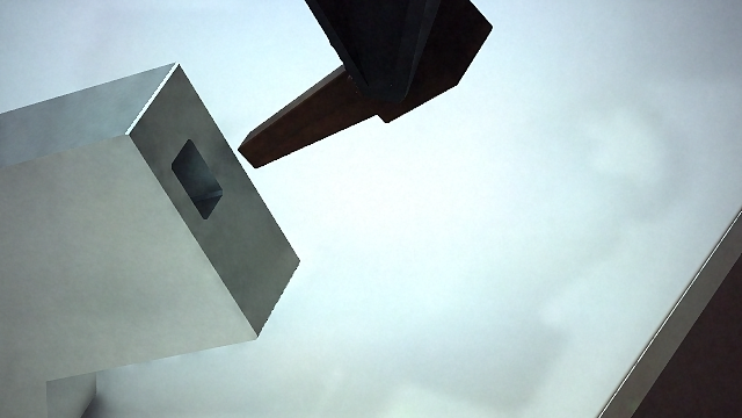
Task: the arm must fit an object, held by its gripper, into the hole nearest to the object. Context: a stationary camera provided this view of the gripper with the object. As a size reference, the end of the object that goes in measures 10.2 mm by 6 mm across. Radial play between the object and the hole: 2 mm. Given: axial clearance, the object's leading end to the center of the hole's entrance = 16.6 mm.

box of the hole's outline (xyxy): [169, 137, 224, 222]
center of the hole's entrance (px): [197, 179]

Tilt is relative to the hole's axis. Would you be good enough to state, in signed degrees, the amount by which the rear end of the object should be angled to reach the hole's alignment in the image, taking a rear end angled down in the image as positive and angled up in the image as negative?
+11°

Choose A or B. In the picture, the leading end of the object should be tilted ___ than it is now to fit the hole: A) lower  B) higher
B
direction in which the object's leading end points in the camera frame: [-0.64, 0.33, 0.70]

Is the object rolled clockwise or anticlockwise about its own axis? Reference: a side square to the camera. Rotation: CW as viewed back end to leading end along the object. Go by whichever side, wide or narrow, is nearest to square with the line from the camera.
anticlockwise

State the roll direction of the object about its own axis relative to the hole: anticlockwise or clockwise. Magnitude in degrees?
0°

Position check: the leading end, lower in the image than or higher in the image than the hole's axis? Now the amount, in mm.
2.7 mm higher

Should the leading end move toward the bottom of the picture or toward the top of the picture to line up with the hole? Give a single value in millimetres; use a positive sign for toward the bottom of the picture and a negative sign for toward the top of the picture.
2.7
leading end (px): [251, 151]

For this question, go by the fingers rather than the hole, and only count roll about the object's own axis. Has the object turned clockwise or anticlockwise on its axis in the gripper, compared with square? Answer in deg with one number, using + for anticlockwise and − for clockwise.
0
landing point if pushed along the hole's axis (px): [185, 168]

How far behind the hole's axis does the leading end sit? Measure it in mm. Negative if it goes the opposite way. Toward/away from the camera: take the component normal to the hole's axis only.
-3.1

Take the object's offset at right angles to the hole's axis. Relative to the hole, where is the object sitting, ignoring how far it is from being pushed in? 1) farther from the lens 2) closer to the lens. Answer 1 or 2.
2
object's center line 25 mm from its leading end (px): [332, 104]

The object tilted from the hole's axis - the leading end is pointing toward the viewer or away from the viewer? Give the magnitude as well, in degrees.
13° away

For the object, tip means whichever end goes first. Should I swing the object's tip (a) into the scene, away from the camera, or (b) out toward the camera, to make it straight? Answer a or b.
b
